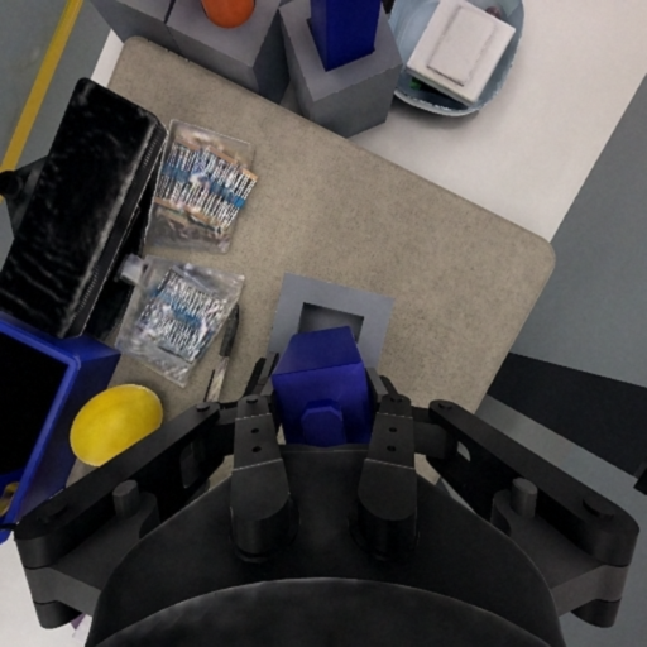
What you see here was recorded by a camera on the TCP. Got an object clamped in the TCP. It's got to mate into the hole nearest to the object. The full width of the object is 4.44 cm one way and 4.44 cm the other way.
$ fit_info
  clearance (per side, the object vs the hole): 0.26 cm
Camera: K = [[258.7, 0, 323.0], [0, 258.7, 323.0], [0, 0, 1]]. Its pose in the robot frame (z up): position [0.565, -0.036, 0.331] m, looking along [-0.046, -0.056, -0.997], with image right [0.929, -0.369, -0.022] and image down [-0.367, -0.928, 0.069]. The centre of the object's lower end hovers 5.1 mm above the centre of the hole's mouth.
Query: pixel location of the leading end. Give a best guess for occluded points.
(325, 357)
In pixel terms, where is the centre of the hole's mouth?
(326, 339)
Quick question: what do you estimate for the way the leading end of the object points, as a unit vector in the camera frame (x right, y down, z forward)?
[0.02, -0.21, 0.98]
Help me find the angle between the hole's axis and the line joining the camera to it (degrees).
8
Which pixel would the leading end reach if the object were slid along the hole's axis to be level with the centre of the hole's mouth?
(325, 356)
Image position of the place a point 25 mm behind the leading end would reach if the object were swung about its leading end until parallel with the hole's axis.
(325, 364)
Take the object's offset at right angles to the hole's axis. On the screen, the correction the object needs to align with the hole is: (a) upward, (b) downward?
(a) upward
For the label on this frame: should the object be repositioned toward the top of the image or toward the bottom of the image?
Top
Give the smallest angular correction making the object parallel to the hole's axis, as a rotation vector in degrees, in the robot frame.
[-8, 3, 0]
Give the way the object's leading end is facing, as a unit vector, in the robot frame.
[0.05, 0.13, -0.99]
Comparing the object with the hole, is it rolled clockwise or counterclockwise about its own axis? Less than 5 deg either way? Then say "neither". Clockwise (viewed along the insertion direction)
Counterclockwise
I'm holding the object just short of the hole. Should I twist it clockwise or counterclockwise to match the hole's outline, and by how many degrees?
Clockwise, 23 degrees.
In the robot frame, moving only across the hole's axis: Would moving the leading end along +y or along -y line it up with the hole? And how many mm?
12.0 mm +y
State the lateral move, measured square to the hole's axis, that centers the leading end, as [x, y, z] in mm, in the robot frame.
[5.5, 12.0, 0.0]
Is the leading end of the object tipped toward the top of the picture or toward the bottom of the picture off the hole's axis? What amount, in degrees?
8 deg up
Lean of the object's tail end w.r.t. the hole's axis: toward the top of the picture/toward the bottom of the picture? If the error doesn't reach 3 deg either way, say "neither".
Down
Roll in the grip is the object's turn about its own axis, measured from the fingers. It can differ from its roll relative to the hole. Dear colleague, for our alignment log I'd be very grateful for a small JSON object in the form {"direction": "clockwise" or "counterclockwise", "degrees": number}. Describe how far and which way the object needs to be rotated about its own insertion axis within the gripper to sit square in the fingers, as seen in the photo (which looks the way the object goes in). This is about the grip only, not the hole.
{"direction": "clockwise", "degrees": 9}
